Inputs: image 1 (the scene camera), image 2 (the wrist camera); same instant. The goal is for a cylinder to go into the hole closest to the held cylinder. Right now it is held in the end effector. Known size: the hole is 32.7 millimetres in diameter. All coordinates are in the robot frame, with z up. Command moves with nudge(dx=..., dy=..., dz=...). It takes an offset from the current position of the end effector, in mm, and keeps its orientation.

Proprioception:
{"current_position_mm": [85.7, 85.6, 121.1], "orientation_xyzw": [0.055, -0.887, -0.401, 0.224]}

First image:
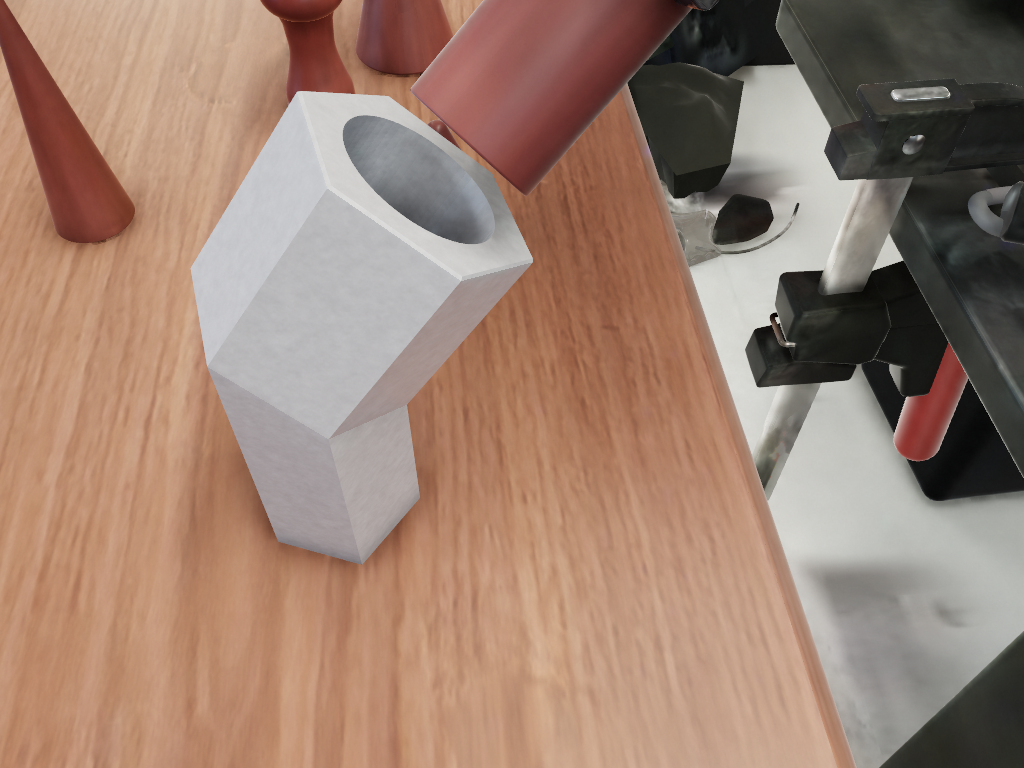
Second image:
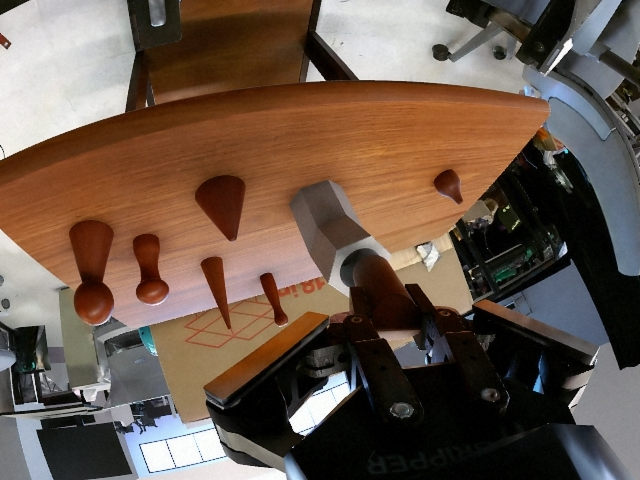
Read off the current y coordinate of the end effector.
85.6 mm
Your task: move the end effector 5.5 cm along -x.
nudge(dx=-55.0, dy=0.0, dz=0.0)
